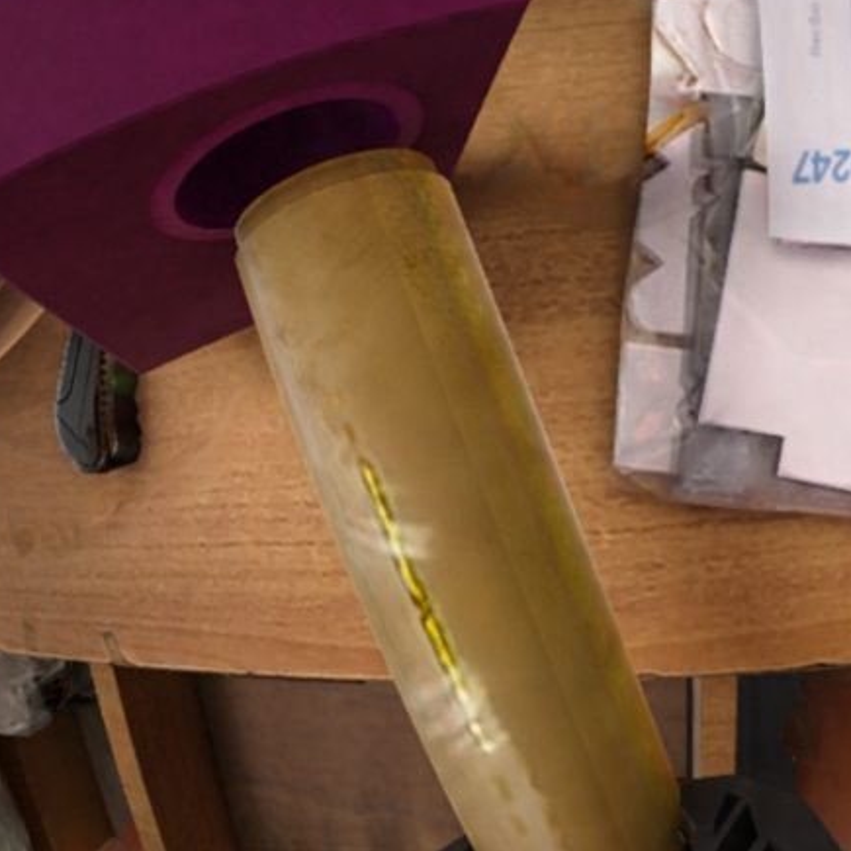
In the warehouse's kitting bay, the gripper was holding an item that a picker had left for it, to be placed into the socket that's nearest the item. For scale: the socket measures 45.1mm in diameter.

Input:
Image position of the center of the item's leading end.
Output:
x=335, y=203
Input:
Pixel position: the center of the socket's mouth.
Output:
x=289, y=168
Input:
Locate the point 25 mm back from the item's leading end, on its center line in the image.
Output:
x=377, y=321
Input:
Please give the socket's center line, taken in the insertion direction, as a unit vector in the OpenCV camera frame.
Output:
[-0.39, -0.92, -0.09]
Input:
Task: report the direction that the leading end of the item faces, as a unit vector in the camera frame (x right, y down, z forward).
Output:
[-0.36, -0.93, -0.06]
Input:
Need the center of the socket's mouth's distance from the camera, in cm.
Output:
14.6 cm
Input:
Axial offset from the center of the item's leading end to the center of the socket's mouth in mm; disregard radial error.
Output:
8 mm
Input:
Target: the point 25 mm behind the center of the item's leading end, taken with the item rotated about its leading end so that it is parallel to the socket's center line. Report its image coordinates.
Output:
x=383, y=319
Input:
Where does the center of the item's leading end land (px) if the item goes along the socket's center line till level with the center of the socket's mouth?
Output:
x=321, y=167
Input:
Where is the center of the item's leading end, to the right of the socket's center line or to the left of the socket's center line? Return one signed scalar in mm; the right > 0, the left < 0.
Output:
+6
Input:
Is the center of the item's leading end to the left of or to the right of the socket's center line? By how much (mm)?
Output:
6 mm right
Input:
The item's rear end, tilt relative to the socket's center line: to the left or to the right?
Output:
Left
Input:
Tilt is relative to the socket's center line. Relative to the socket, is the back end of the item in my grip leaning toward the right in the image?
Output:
No
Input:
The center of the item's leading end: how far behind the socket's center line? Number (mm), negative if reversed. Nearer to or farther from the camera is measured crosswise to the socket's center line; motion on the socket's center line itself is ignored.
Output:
+5
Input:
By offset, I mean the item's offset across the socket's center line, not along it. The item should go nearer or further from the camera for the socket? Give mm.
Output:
Nearer, 5 mm.
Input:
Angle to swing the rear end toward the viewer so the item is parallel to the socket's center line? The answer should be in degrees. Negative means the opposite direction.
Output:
-0.9
